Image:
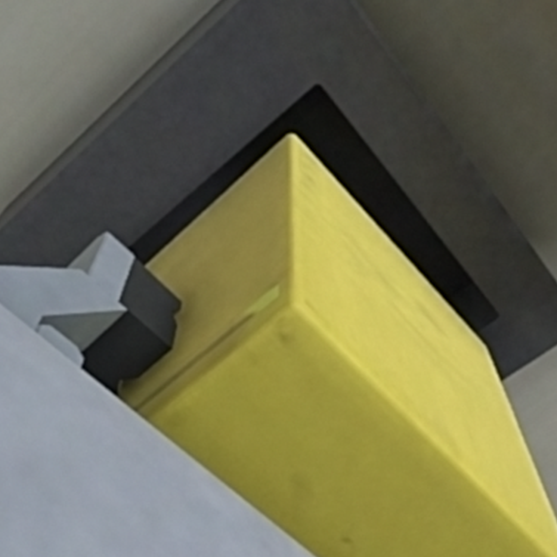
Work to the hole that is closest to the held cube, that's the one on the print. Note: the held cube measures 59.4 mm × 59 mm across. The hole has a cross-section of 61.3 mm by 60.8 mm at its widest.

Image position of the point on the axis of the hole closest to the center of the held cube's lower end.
[295, 315]
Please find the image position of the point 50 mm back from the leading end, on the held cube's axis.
[278, 508]
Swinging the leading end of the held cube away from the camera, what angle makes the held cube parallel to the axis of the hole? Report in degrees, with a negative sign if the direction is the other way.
1
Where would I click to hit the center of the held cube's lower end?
[280, 339]
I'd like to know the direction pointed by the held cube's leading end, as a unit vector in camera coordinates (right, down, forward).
[0.01, -0.56, 0.83]
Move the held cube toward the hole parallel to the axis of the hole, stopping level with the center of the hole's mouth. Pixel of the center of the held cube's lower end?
[279, 325]
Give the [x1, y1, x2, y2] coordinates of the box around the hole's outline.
[79, 81, 501, 470]
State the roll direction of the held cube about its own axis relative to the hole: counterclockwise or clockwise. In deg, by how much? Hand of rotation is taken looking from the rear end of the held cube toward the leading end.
Counterclockwise, 3 degrees
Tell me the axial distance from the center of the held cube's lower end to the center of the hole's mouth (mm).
5.7 mm
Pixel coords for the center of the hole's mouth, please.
[293, 303]
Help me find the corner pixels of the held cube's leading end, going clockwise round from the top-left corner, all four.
[72, 331], [291, 129], [487, 346], [272, 496]
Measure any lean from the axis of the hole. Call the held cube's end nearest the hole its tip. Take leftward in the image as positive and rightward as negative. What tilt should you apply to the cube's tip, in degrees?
2°
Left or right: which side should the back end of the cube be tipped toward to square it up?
Right
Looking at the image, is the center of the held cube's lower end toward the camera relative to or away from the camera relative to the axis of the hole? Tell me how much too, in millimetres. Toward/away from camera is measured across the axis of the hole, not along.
Away, 5.0 mm
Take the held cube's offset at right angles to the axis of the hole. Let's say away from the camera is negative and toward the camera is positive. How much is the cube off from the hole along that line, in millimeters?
-5.0 mm
